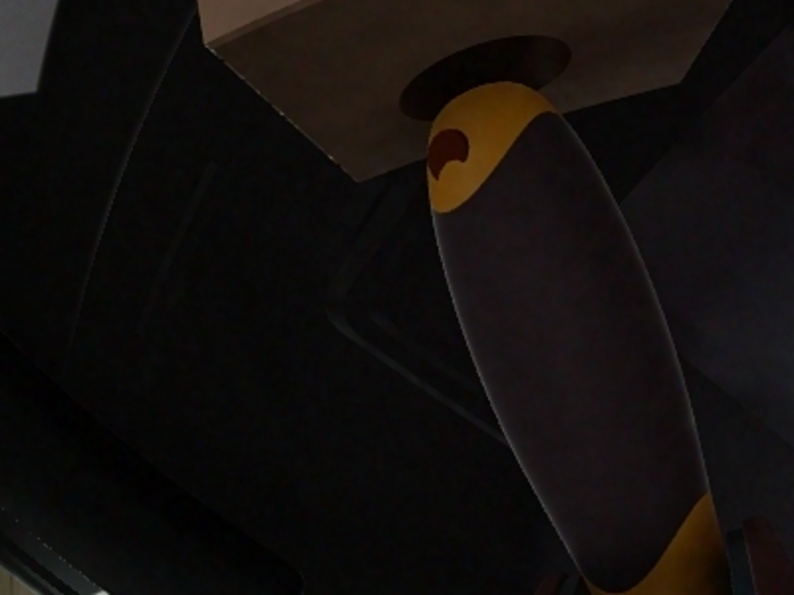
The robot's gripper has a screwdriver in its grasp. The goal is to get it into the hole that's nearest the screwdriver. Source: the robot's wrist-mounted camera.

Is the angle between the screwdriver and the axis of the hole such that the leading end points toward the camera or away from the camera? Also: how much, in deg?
away, 1°
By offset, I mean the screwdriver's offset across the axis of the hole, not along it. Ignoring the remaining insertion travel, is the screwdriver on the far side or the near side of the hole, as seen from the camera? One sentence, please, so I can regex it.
It is on the far side.
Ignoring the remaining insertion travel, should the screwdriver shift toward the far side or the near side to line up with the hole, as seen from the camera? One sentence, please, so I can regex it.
It should shift toward the near side.
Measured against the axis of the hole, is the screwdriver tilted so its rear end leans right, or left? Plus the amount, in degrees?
right, 2°
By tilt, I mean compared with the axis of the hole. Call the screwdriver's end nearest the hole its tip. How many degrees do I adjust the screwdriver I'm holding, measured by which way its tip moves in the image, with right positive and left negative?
2°
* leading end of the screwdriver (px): (478, 97)
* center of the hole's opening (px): (486, 81)
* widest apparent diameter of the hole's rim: 180 px
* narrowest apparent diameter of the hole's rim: 67 px
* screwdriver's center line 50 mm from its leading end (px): (586, 385)
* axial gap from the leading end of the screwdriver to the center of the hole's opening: 1.5 mm
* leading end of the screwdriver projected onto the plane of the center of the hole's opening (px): (476, 89)
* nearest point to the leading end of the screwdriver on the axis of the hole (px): (488, 89)
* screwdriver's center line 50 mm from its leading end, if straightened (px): (576, 388)
